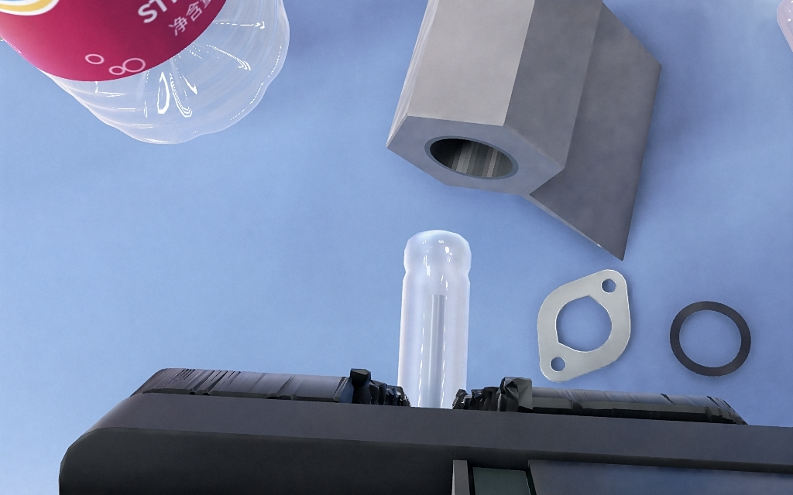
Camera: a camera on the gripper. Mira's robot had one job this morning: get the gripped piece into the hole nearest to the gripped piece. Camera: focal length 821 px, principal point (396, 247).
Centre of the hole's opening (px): (471, 158)
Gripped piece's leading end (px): (438, 231)
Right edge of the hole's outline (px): (512, 169)
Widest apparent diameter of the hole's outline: 85 px
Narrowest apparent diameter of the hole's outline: 33 px
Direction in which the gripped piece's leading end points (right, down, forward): [0.05, -0.98, 0.17]
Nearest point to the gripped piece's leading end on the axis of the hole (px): (448, 245)
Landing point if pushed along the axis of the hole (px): (462, 140)

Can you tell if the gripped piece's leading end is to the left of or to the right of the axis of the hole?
Left

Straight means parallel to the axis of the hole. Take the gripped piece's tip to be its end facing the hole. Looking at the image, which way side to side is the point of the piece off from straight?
Left

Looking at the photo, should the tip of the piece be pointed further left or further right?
It should be pointed further right.

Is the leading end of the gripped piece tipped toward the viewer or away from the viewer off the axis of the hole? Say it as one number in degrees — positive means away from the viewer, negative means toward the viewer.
-6

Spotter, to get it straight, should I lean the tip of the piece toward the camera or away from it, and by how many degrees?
Away from the camera, 6°

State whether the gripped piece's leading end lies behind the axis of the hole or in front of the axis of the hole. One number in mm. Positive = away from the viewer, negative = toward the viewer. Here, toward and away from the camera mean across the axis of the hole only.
-7.5

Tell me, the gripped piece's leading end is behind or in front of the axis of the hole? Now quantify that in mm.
7.5 mm in front
